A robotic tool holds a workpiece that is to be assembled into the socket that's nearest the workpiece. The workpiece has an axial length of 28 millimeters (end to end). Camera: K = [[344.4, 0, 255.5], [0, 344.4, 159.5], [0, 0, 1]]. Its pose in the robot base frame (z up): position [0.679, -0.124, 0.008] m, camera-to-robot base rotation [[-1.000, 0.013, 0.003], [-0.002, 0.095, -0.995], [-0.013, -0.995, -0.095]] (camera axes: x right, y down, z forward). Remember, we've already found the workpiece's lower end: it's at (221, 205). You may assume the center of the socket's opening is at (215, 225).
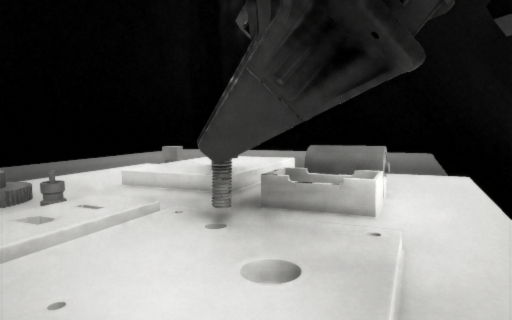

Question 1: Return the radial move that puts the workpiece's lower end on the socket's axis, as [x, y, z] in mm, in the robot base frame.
[2.5, 1.0, 0.0]
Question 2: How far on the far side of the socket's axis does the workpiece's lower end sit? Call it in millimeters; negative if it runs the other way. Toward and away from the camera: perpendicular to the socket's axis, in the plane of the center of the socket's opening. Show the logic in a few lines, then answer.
Leading end at (221, 205), socket at (215, 225)
Gap along the axis ≈ 8.1 mm
Pushed straight in, it lands at (221, 225)
Its miss has a component of 0.5 px away from the camera
Scale that way ≈ 0.68 px/mm
Offset = 0.5 / 0.68 = 0.7 mm
Final answer: +0.7
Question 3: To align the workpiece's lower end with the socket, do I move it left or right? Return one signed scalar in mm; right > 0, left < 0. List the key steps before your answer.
Leading end at (221, 205), socket at (215, 225)
Gap along the axis ≈ 8.1 mm
Pushed straight in, it lands at (221, 225)
Its miss has a component of 6.2 px right
Scale that way ≈ 2.44 px/mm
Offset = 6.2 / 2.44 = 2.5 mm
Final answer: -2.5
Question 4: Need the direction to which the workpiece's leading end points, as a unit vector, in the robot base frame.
[0.04, -0.02, -1.00]
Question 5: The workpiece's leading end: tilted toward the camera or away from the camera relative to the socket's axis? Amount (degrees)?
1 degree away
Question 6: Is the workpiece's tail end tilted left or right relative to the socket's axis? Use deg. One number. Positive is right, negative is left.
+2
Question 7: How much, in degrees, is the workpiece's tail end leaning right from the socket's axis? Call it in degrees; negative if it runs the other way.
+2
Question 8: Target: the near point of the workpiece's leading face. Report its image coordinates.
(221, 208)
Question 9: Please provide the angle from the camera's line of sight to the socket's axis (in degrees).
74
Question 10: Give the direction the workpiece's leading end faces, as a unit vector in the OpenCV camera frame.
[-0.03, 0.99, 0.12]
